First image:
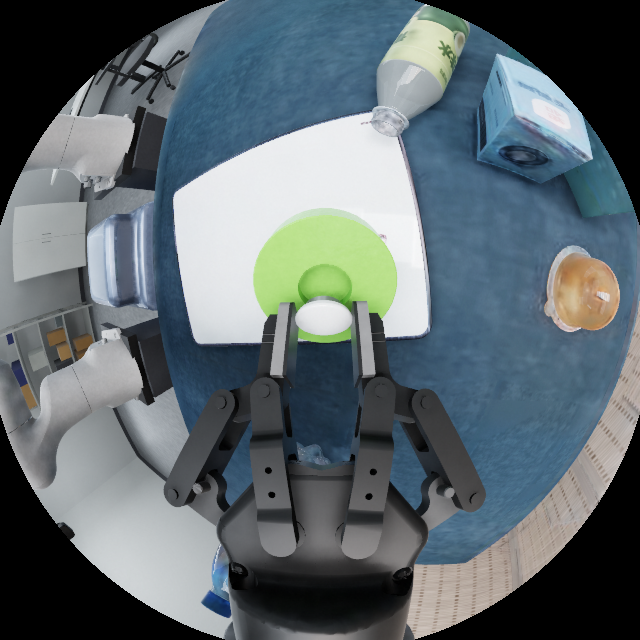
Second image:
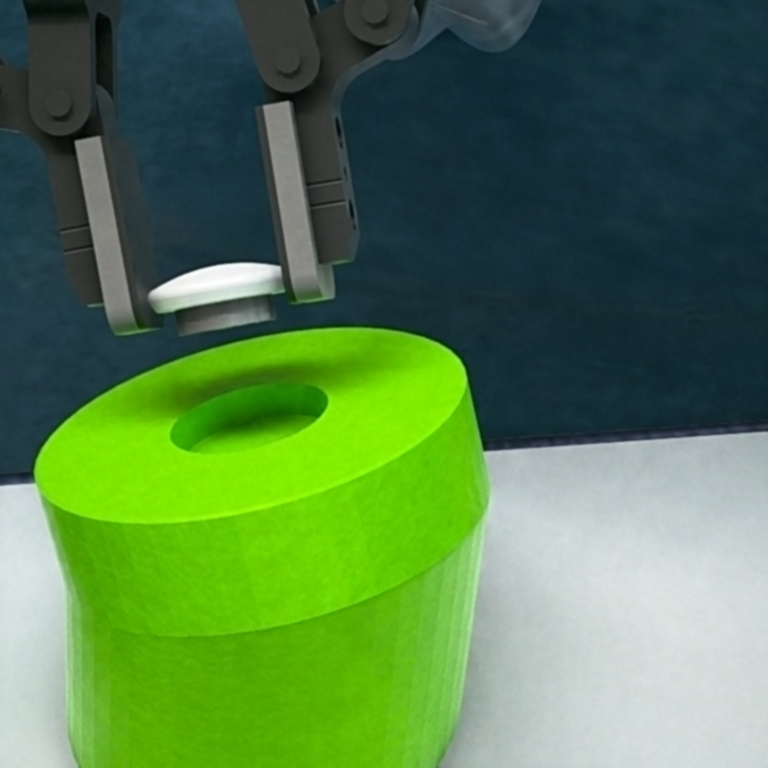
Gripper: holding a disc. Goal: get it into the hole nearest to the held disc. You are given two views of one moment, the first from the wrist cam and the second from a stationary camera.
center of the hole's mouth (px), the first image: (324, 289)
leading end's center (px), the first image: (323, 307)
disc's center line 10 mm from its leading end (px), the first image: (323, 323)
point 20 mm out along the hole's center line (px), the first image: (324, 308)
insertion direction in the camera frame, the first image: [0.03, -0.61, 0.79]
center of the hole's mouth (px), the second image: (249, 417)
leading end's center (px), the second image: (227, 327)
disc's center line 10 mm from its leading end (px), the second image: (218, 276)
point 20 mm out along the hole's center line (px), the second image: (225, 324)
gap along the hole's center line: 1.95 cm
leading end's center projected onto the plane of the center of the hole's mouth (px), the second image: (250, 418)
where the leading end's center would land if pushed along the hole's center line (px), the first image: (324, 288)
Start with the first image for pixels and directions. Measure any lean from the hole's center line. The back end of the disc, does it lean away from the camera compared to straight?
Yes
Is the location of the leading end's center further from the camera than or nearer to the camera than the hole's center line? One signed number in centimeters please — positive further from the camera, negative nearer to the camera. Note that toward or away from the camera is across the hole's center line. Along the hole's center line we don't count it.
-0.04
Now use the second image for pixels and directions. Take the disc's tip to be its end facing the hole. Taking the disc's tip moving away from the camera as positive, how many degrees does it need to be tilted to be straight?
21°
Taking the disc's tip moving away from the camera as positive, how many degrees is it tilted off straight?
-21°
